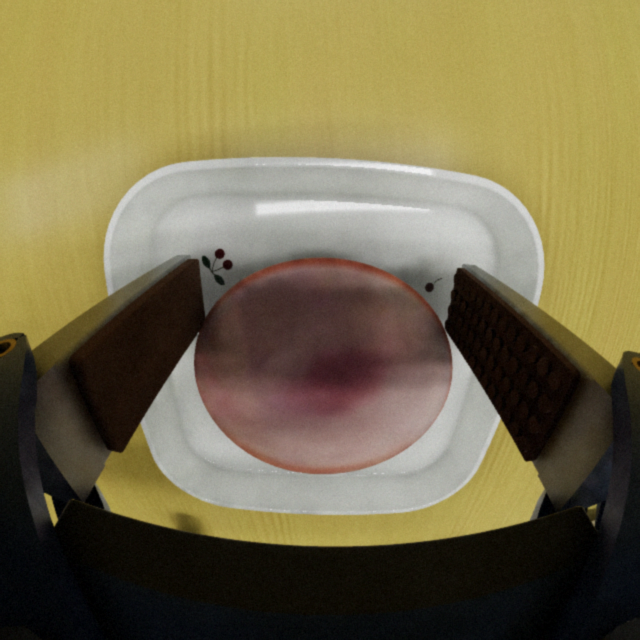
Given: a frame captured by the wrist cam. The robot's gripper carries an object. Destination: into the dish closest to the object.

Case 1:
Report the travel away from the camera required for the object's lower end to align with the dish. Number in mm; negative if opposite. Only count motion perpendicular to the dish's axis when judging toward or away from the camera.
+5.9
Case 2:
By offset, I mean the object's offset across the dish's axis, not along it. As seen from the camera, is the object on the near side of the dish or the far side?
near
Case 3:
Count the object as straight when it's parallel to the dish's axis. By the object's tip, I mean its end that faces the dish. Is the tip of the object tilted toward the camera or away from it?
toward
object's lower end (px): [322, 385]
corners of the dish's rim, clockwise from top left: [102, 181], [551, 201], [455, 504], [172, 496]
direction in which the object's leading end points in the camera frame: [0.01, -0.43, 0.90]
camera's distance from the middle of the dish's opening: 11.2 cm
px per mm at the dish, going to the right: 2.9
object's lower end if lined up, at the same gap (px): [320, 400]
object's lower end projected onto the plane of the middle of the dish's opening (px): [322, 380]
